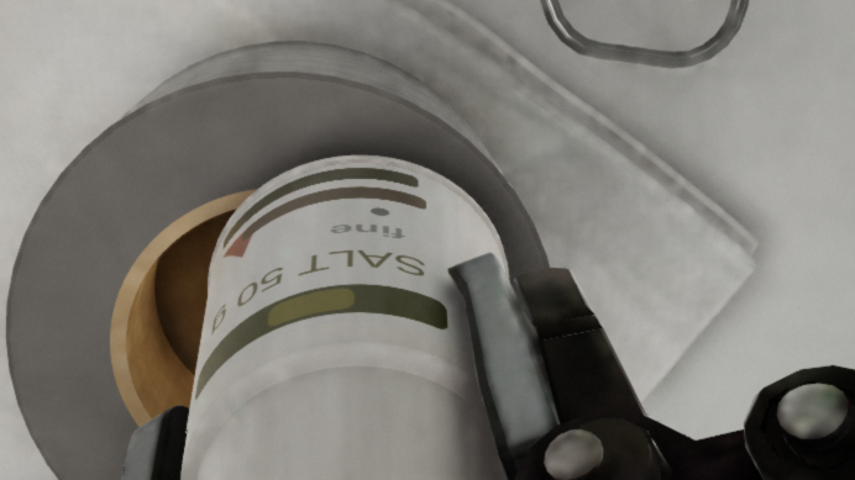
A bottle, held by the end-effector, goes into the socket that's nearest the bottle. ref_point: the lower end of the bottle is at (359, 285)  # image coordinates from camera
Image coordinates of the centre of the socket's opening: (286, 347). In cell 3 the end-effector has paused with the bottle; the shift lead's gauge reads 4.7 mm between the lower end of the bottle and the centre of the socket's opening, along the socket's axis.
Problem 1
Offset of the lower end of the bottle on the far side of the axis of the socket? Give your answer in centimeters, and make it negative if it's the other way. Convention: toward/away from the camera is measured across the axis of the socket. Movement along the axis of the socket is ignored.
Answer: -1.25
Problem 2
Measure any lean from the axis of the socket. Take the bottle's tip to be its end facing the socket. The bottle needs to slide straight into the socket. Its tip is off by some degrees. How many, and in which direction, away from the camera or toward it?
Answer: 9 degrees, toward the camera.
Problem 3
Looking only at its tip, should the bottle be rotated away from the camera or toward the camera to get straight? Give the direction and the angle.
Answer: Away from the camera, 9°
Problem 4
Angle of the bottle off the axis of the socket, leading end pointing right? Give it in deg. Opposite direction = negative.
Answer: 0
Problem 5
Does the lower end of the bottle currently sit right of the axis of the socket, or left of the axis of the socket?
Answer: right
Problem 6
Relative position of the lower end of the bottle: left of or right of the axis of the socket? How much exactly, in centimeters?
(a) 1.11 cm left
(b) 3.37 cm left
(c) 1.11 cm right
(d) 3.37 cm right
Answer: c
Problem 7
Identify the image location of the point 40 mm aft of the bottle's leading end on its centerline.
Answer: (362, 437)
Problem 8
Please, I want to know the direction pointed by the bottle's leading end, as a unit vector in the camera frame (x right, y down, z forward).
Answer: [-0.04, -0.40, 0.92]
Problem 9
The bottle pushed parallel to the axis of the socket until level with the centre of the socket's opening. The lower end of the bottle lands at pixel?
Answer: (358, 276)
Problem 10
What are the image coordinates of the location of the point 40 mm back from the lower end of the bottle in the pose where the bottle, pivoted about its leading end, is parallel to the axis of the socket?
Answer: (365, 392)
